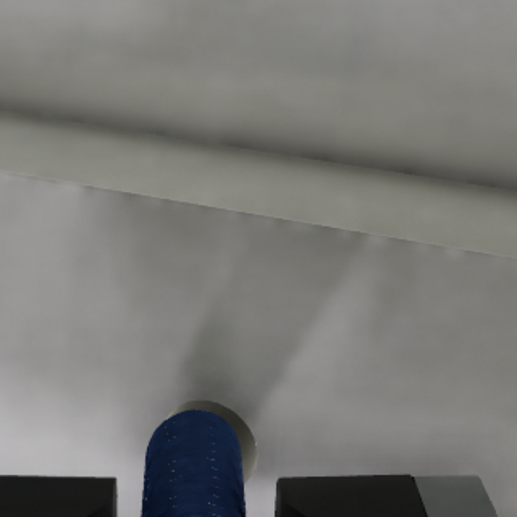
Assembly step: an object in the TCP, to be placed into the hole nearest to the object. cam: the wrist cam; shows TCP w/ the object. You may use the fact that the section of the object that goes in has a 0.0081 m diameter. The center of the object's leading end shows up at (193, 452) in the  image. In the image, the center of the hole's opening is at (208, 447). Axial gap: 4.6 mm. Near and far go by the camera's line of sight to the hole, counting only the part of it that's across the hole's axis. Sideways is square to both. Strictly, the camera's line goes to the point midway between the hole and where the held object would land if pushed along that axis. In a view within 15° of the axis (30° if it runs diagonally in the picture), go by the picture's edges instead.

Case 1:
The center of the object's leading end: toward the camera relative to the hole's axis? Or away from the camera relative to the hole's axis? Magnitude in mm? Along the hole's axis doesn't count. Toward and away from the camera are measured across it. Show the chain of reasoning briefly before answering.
Leading end at (193, 452), hole at (208, 447)
Gap along the axis ≈ 4.6 mm
Pushed straight in, it lands at (208, 421)
Its miss has a component of 23.1 px toward the camera
Scale that way ≈ 9.5 px/mm
Offset = 23.1 / 9.5 = 2.4 mm
=> Toward, 2.4 mm
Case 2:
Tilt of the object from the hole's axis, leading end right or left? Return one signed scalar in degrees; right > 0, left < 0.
-13
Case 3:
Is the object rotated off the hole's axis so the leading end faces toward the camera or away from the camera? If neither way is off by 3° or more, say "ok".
Away
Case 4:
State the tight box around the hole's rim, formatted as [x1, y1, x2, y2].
[162, 402, 255, 492]
